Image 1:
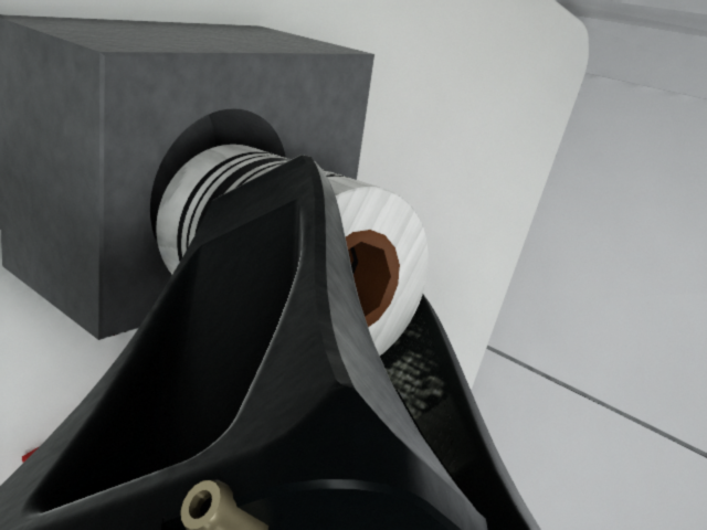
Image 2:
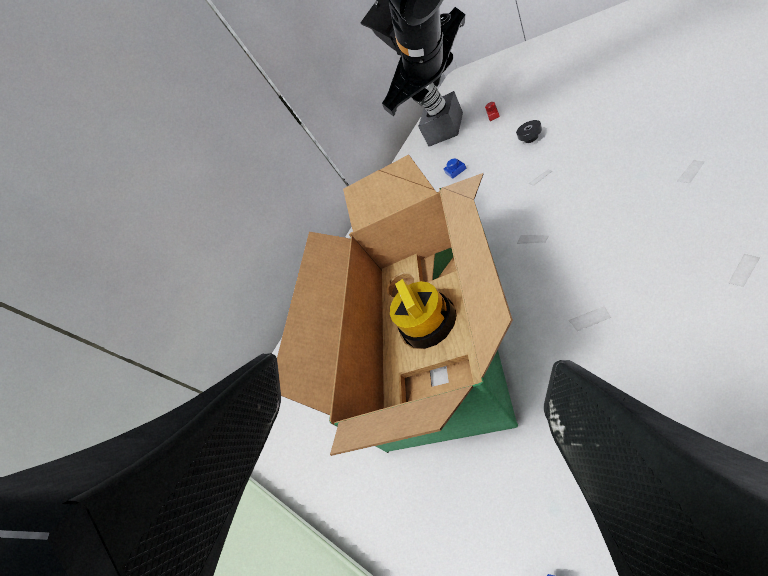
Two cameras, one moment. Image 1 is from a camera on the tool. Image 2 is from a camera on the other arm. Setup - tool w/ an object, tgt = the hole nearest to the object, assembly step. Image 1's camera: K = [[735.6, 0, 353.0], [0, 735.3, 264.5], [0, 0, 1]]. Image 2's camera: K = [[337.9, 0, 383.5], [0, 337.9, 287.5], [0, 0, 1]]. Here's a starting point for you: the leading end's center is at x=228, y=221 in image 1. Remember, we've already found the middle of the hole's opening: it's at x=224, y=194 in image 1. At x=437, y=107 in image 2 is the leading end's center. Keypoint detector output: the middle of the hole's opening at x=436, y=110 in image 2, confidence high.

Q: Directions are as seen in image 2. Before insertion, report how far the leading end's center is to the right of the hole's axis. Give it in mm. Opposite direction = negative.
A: +3.3
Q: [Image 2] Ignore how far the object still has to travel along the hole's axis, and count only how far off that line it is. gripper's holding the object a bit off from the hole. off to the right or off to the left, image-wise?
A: to the right
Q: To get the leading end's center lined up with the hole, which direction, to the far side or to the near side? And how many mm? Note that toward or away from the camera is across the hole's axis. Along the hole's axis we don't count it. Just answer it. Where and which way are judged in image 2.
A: far side, 3.7 mm
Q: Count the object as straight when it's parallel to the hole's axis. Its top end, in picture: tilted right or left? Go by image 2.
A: left
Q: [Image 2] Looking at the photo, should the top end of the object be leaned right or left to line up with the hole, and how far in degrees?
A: Right, 9°
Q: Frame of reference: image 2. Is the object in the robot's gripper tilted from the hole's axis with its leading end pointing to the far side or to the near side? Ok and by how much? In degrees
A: far side, 8°
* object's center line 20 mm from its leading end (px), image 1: x=277, y=244
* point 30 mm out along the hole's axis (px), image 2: x=429, y=94
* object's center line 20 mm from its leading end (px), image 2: x=430, y=98
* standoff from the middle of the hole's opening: 5.0 mm
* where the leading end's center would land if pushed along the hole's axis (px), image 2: x=438, y=109
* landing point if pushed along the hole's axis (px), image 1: x=214, y=214
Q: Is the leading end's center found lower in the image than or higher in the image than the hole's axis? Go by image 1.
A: lower
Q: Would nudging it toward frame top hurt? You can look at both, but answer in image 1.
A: No
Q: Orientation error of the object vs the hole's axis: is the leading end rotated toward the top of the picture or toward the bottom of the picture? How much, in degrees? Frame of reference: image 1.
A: down, 1°
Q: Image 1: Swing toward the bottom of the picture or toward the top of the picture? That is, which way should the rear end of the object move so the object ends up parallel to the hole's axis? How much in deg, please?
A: down, 1°
